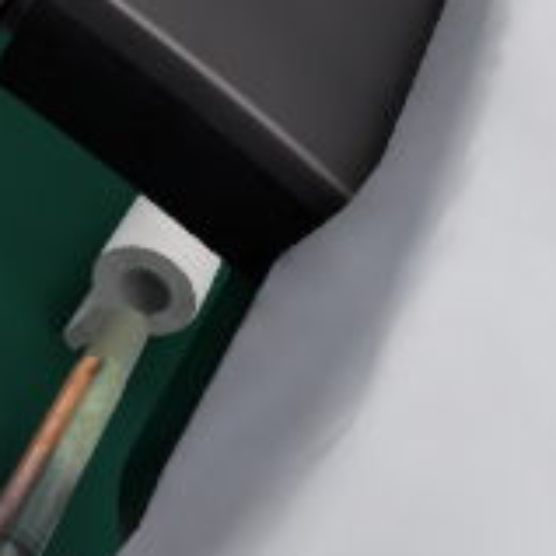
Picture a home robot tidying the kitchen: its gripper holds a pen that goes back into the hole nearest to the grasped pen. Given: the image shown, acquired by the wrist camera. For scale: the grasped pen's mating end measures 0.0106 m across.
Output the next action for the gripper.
Swing the pen's back end 3° away from the viewer, pivoting on its leading end. Shift the pen 7.2 mm away from the viewer. Then guide it straight in.
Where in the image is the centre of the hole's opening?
x=143, y=291
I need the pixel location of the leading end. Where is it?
x=128, y=322
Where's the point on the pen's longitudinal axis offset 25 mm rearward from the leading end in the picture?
x=86, y=401
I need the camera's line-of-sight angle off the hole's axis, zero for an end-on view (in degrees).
43
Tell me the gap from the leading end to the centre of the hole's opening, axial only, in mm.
18.4
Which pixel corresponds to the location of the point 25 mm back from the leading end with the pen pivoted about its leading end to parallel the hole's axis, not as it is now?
x=82, y=403
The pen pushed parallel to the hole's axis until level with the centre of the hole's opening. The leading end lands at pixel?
x=157, y=271
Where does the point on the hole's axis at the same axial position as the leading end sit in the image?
x=114, y=342
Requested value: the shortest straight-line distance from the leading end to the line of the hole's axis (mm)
7.2
